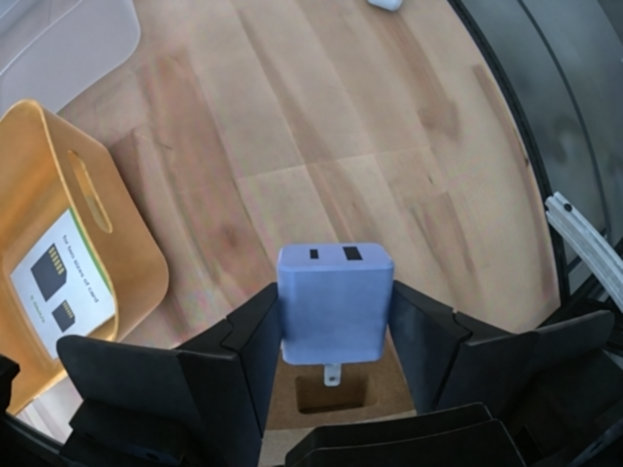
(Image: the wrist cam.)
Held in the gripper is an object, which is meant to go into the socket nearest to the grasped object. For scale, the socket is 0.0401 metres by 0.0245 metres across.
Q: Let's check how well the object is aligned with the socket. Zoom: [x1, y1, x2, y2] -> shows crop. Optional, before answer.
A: [220, 190, 480, 450]
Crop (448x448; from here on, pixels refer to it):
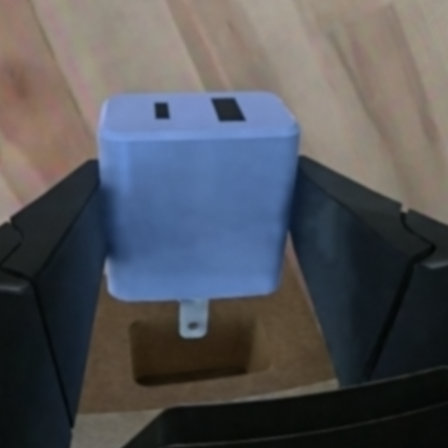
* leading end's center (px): (190, 317)
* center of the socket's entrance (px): (198, 345)
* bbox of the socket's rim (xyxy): [125, 305, 277, 388]
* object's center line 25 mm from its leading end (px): (193, 239)
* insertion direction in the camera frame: [0.02, 0.91, 0.41]
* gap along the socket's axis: 0.0209 m
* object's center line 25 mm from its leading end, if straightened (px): (193, 248)
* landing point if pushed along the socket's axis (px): (188, 361)

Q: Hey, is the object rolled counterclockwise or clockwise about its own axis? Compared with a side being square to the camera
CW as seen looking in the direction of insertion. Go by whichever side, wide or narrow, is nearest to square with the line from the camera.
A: counterclockwise

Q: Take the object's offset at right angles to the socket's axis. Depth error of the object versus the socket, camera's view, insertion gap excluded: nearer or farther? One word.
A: nearer

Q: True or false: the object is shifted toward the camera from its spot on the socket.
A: True

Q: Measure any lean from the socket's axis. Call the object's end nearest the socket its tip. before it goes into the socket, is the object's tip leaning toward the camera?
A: yes

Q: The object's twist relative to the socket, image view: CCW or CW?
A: CW

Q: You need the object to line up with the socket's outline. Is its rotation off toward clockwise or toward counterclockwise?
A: It's off toward clockwise.
